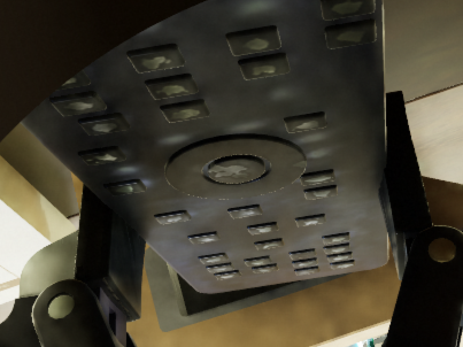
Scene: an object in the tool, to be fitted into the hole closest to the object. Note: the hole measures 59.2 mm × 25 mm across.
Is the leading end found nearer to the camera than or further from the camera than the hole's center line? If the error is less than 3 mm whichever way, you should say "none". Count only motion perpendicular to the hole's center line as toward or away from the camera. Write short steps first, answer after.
Leading end at (290,248), hole at (260,254)
Gap along the axis ≈ 10.0 mm
Pushed straight in, it lands at (292,257)
Its miss has a component of 13.5 px nearer to the camera
Scale that way ≈ 2.96 px/mm
Offset = 13.5 / 2.96 = 4.6 mm
So: nearer
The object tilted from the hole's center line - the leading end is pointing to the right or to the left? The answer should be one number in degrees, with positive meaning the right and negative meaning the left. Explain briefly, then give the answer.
Leading end at (290,248)
50 mm back along its center line: (262,186)
If it were straight, that would be at (273,186)
The difference has a component of 10.0 px to the left
At about 4.13 px/mm, that's 10.0 / 4.13 = 2.4 mm
Its tail end leans asin(2.4 / 50) = 3° that way, so its leading end points to the right
So: +3
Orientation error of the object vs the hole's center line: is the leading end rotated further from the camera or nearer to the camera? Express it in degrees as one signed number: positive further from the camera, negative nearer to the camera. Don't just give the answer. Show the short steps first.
If it were straight, the object would be seen about 18° from end-on
It's seen about 19° from end-on
Its tail end leans 19 - 18 = 1° further from the camera, so its leading end points nearer to the camera
So: -1
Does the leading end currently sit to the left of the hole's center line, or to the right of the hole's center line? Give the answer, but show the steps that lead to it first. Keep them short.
Leading end at (290,248), hole at (260,254)
Gap along the axis ≈ 10.0 mm
Pushed straight in, it lands at (292,257)
Its miss has a component of 29.5 px to the right
Scale that way ≈ 3.11 px/mm
Offset = 29.5 / 3.11 = 9.5 mm
So: right
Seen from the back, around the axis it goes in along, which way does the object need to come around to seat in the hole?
Counterclockwise
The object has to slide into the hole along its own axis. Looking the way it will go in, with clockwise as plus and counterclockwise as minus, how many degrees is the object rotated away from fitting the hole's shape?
+11°
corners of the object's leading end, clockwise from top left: (201,228), (371,201), (382,268), (207,296)
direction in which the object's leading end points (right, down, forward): [0.09, 0.35, 0.93]
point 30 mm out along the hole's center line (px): (247,223)
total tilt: 3°
